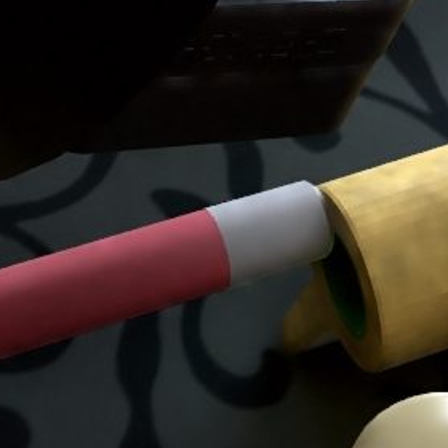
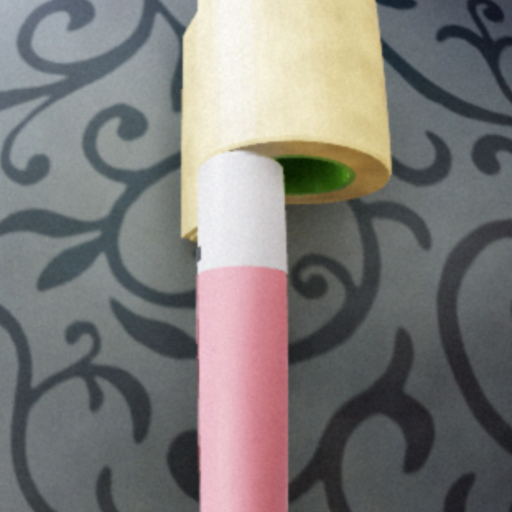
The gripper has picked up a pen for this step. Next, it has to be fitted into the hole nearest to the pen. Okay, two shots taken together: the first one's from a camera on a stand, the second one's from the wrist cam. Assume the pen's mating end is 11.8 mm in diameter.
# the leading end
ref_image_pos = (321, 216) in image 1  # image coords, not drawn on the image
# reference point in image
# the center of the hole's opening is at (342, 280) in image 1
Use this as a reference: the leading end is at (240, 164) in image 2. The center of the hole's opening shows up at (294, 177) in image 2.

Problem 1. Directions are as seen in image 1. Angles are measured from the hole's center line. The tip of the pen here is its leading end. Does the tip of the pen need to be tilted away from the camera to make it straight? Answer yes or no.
no
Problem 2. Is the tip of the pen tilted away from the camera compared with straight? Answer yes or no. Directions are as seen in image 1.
yes
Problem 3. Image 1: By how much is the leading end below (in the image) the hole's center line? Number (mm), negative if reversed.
-9.4
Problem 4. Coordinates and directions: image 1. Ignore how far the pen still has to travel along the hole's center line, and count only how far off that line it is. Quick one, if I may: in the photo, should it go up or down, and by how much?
Down, 9.4 mm
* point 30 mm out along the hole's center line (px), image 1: (140, 346)
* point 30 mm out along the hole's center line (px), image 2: (296, 379)
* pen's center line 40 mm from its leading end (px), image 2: (244, 457)
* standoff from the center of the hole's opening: 0.3 mm
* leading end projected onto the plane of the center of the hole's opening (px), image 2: (240, 162)
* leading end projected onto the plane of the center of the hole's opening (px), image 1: (322, 216)
